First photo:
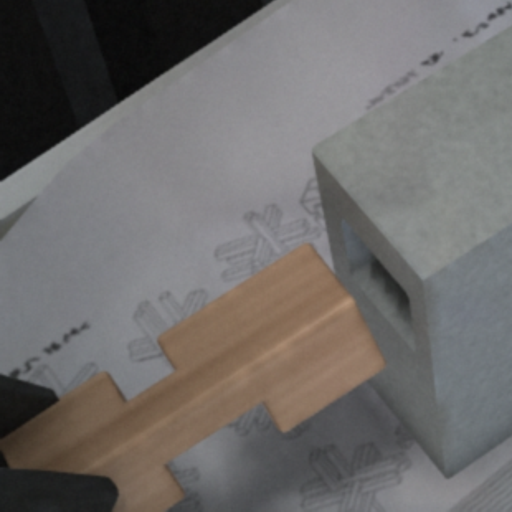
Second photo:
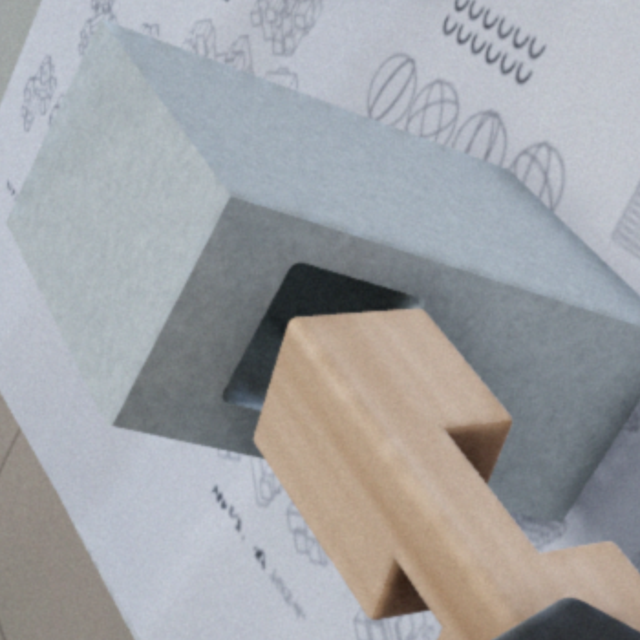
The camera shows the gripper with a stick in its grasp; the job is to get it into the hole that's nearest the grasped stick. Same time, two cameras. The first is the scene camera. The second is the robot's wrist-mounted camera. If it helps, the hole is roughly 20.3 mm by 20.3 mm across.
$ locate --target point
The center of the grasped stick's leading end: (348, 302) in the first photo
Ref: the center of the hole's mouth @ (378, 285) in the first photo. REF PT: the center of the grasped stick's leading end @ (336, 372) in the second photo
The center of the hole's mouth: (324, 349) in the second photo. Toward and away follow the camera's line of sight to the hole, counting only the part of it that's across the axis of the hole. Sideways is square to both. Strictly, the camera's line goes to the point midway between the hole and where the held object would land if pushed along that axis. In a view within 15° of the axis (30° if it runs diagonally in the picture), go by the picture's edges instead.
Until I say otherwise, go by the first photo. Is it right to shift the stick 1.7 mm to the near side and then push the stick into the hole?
Not yet. That move goes the wrong way. Tilt the stick's rear end 7° to the near side, pivoting on its leading end. Twist it 16° clockwise, as seen from its rear end. Shift the stick 1.7 mm to the far side. Then push it straight in.
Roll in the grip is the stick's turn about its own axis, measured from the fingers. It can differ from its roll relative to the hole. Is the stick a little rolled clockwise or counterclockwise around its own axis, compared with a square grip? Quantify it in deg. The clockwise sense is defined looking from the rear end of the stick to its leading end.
15° counterclockwise
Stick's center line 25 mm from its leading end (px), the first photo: (224, 382)
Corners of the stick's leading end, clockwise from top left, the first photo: (307, 237), (355, 299), (390, 368), (342, 306)
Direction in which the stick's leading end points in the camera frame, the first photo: [0.83, -0.53, 0.14]
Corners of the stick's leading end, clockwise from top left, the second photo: (286, 313), (424, 303), (381, 425), (248, 440)
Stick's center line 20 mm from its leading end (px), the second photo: (416, 483)
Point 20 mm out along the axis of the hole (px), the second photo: (391, 444)
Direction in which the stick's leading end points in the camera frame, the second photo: [-0.45, -0.59, 0.67]
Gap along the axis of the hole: 6.5 mm
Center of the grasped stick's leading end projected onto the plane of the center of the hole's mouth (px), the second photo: (315, 343)
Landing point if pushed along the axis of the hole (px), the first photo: (379, 283)
